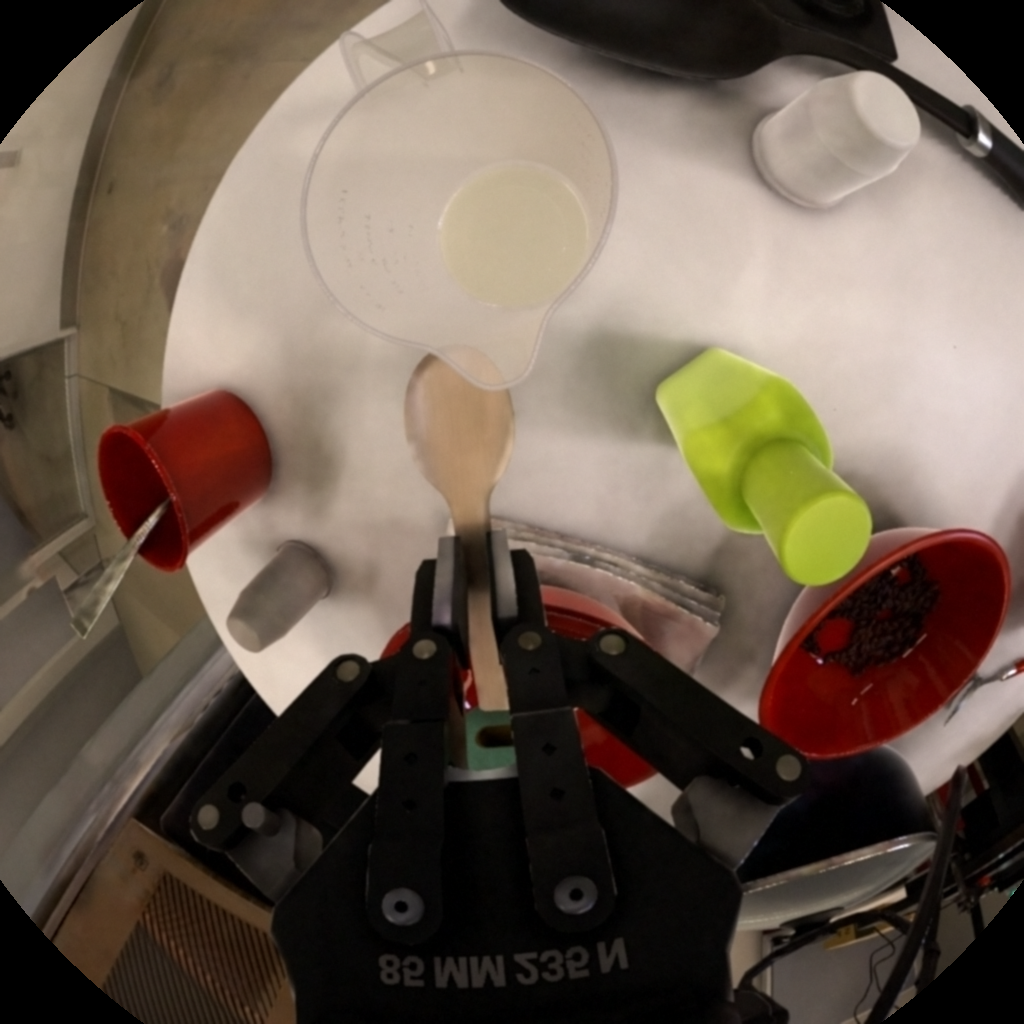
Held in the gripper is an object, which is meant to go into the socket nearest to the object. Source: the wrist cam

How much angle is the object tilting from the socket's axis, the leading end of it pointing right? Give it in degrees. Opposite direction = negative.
-6
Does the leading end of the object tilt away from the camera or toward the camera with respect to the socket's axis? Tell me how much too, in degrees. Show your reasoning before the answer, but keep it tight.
If it were straight, the object would be seen about 40° from end-on
It's seen about 48° from end-on
Its back end leans 48 - 40 = 8° away from the camera, so its leading end points toward the camera
=> Toward, 8°
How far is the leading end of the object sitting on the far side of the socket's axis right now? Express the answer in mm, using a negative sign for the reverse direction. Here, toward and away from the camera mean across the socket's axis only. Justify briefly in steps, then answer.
Leading end at [496, 707], socket at [499, 736]
Gap along the axis ≈ 21.8 mm
Pushed straight in, it lands at [505, 738]
Its miss has a component of 3.7 px toward the camera
Scale that way ≈ 1.84 px/mm
Offset = 3.7 / 1.84 = 2.0 mm
=> -2.0
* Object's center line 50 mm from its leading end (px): [480, 596]
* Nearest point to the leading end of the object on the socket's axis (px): [489, 705]
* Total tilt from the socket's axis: 10°
